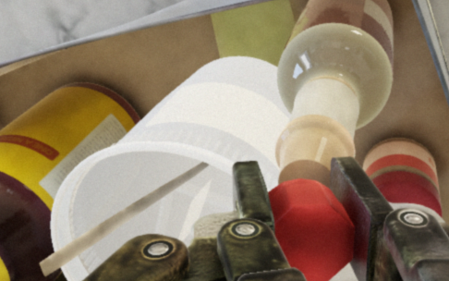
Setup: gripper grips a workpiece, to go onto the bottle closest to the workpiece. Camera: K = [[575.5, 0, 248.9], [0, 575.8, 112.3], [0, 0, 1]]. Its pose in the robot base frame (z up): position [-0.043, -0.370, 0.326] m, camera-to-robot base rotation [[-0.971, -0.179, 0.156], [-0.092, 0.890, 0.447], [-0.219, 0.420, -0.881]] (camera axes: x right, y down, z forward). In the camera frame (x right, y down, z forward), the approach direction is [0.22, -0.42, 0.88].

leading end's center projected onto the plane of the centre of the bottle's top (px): [306, 186]
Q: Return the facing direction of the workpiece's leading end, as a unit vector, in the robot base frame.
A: [0.31, 0.15, -0.94]
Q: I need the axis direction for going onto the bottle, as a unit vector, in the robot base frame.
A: [0.00, 0.00, -1.00]
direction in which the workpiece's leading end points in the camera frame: [-0.11, -0.32, 0.94]
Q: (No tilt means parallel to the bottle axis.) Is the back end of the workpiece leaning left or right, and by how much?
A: Right, 17°
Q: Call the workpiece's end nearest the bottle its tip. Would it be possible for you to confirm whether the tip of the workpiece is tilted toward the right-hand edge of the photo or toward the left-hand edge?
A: It is tilted toward the left-hand edge.
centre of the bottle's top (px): [306, 184]
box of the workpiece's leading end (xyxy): [256, 178, 340, 255]
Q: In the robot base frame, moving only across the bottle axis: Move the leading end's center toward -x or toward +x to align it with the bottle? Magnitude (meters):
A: 0.000 m
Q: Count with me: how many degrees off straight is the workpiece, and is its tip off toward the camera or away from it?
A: 10 degrees, away from the camera.
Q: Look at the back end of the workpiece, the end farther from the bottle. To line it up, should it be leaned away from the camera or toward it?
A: Away
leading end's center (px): [298, 217]
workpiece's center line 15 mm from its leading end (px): [310, 246]
